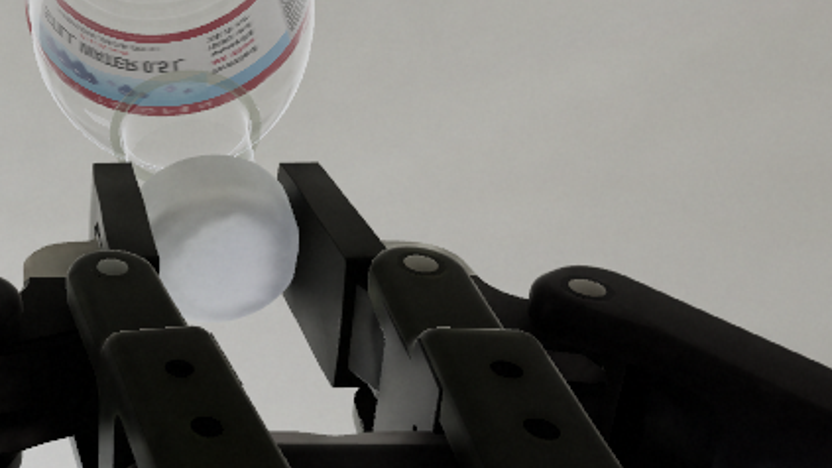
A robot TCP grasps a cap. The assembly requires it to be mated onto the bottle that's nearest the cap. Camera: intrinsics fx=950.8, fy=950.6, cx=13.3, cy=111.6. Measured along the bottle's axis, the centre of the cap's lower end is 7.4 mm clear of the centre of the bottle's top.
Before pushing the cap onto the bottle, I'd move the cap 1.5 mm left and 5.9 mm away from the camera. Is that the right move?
No. That move goes the wrong way. Swing the cap's back end 4° left and 7° away from the camera, pivoting on its leading end. Move the cap 1.5 mm left and 5.9 mm toward the camera. Then push it straight on.
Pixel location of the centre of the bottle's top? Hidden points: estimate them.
(190, 169)
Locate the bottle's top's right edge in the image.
(255, 160)
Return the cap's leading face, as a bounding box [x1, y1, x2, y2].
[125, 152, 289, 284]
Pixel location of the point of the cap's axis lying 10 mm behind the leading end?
(216, 257)
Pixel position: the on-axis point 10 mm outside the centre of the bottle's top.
(195, 208)
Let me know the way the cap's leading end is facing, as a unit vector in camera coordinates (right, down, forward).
[0.01, -0.50, 0.86]
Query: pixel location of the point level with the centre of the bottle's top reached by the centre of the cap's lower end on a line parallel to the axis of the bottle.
(202, 192)
